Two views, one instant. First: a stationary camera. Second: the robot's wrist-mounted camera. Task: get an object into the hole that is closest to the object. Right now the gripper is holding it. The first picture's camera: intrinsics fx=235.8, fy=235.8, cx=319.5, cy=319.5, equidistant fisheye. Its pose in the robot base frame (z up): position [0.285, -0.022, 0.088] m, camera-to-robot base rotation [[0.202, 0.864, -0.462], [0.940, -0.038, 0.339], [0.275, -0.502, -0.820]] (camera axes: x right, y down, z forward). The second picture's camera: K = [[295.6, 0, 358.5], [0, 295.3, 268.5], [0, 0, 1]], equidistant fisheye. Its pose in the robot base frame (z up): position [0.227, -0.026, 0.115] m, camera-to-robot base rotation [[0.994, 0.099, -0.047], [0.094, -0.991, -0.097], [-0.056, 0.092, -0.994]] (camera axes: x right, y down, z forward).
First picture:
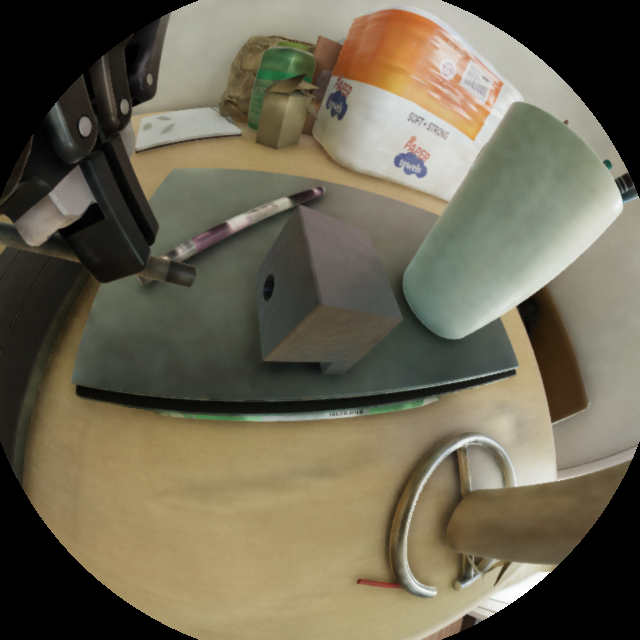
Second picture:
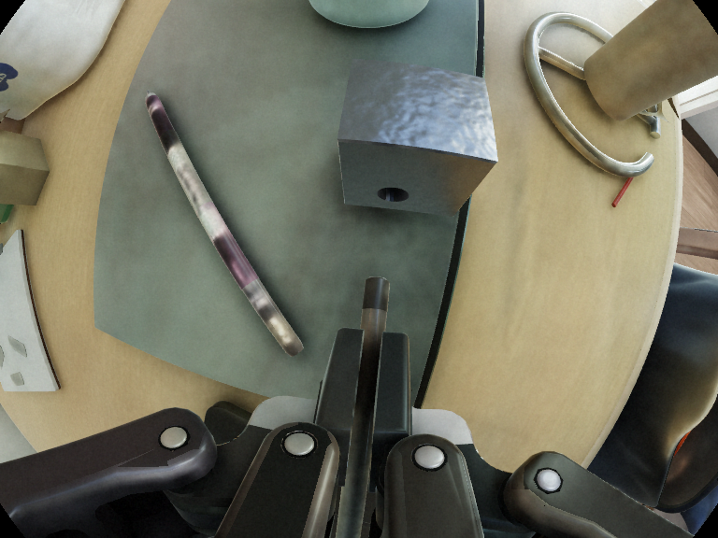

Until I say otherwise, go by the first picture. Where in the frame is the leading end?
(194, 277)
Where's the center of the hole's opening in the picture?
(268, 287)
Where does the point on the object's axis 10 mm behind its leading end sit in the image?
(168, 271)
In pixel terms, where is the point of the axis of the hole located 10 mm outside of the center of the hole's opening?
(243, 282)
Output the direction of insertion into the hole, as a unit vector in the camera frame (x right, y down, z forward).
[0.82, 0.11, 0.56]
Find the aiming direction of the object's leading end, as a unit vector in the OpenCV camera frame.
[0.75, 0.17, 0.64]
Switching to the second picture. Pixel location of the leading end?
(377, 279)
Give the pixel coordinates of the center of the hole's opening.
(393, 194)
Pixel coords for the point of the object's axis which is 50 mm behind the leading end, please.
(360, 439)
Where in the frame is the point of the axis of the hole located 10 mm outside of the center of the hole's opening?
(390, 223)
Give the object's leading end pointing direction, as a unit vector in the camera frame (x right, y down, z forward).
[0.11, -0.94, 0.32]
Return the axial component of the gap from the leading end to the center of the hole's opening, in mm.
28 mm
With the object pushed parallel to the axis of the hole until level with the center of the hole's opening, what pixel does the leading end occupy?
(384, 199)
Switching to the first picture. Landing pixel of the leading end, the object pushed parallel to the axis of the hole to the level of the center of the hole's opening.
(263, 288)
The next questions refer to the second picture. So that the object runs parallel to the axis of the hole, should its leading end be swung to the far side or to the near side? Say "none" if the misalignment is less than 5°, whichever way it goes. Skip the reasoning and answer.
Near side
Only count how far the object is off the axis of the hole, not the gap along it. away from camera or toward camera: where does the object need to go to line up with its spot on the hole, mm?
toward camera, 4 mm
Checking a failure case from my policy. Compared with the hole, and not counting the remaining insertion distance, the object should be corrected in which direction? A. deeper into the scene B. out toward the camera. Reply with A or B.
B
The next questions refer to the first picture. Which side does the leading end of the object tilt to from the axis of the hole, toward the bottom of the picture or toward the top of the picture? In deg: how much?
Down, 5°
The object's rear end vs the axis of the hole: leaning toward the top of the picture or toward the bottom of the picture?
Up
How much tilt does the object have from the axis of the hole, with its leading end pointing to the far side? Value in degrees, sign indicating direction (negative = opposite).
6
